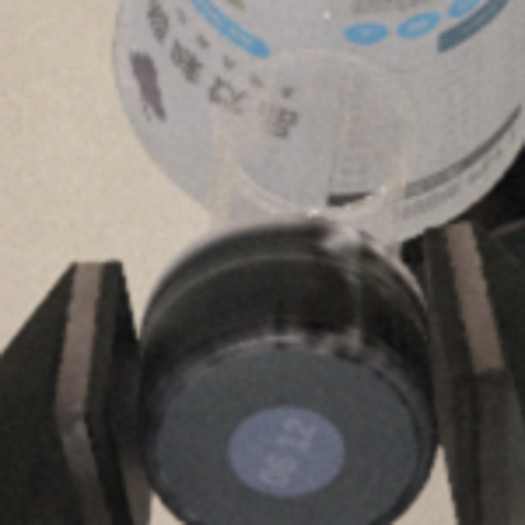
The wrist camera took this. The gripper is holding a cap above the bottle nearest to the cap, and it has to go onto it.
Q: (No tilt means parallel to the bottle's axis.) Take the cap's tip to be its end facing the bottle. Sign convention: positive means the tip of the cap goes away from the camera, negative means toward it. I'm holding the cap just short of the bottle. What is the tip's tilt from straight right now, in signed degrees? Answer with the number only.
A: 8
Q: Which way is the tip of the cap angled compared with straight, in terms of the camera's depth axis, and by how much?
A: Away from the camera, 8°
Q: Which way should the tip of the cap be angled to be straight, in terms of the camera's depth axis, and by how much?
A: Toward the camera, 8°
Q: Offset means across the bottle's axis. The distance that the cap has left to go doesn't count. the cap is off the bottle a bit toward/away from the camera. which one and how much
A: toward, 5 mm
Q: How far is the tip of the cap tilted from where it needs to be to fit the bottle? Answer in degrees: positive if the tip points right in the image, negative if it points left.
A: -6°
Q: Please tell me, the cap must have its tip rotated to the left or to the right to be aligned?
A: To the right.
